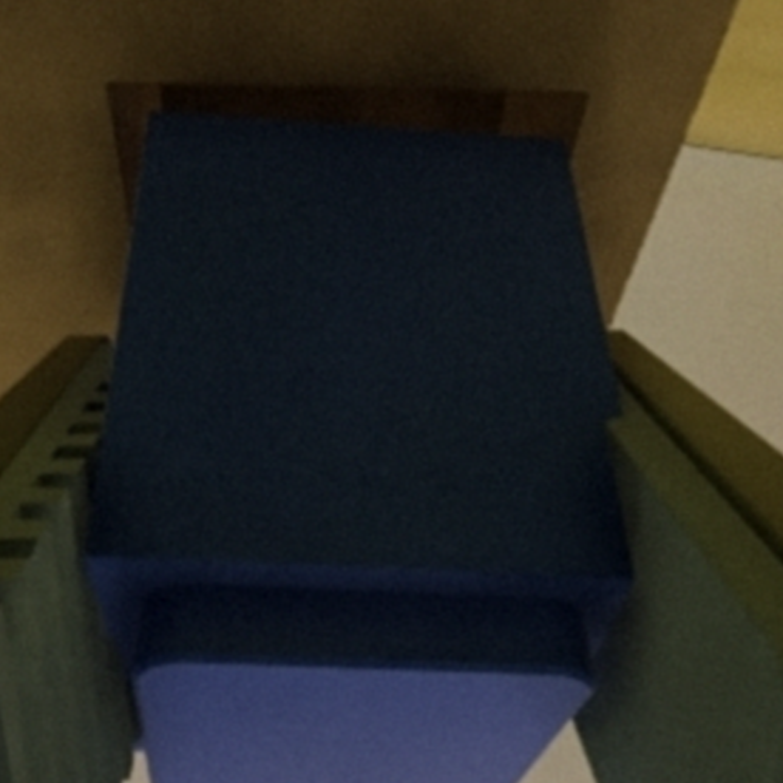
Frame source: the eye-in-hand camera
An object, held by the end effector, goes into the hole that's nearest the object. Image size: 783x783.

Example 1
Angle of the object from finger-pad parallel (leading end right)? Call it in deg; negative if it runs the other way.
0
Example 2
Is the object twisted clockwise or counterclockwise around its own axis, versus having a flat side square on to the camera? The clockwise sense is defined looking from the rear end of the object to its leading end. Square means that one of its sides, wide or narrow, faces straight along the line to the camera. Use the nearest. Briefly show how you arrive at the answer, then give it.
Across its leading end, its midline runs from (158, 265) to (515, 286)
Square to the camera, that would run from (160, 280) to (519, 271)
So it's rolled about 7° clockwise
=> clockwise
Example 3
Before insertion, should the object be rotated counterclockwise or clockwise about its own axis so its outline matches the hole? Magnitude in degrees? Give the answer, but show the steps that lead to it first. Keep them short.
Across its leading end, its midline runs from (158, 265) to (515, 286)
Matched to the hole, that would run from (159, 272) to (517, 279)
So it's rolled about 3° clockwise
=> 3 degrees counterclockwise
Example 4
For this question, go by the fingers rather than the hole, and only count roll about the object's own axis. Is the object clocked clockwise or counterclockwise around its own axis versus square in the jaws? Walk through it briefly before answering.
Across its leading end, its midline runs from (158, 265) to (515, 286)
Square in the fingers, that would run from (159, 278) to (518, 274)
So it's rolled about 5° clockwise
=> clockwise
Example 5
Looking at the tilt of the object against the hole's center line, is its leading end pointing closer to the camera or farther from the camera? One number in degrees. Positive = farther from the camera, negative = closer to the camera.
0
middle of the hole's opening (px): (338, 265)
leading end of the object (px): (338, 276)
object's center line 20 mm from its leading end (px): (342, 459)
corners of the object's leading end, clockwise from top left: (147, 108), (566, 137), (477, 398), (165, 381)
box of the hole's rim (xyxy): [104, 81, 590, 396]
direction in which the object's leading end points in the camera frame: [0.00, -0.84, 0.55]
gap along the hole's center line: 0.7 mm
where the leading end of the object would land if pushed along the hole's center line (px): (338, 270)
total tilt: 0 degrees
